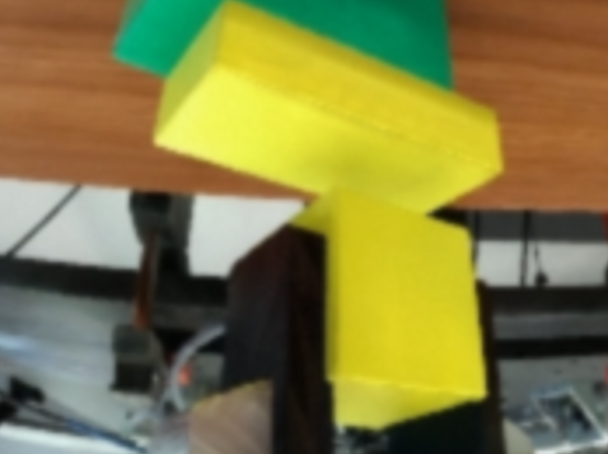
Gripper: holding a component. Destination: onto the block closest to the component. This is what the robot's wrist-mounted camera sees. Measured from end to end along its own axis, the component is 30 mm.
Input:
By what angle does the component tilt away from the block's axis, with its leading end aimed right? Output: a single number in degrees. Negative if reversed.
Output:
-2

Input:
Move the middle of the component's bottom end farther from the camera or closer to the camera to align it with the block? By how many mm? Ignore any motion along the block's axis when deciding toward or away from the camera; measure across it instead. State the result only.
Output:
3 mm closer

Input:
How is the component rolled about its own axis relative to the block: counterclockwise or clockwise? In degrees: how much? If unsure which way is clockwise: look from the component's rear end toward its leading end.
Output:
1° clockwise

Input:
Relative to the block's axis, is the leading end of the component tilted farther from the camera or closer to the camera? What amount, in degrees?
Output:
5° farther

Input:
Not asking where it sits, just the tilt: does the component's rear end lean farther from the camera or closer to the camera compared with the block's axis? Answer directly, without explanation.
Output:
Closer
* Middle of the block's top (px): [332, 160]
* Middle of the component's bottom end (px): [356, 241]
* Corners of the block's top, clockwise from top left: [213, 64], [506, 173], [412, 224], [149, 145]
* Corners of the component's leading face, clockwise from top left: [245, 250], [332, 181], [471, 228], [373, 284]
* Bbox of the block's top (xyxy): [149, 64, 506, 224]
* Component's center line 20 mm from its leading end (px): [359, 349]
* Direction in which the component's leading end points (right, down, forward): [-0.03, -0.79, 0.61]
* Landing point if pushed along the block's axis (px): [356, 169]
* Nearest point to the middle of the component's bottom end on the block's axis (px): [330, 234]
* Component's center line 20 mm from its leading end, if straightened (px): [356, 351]
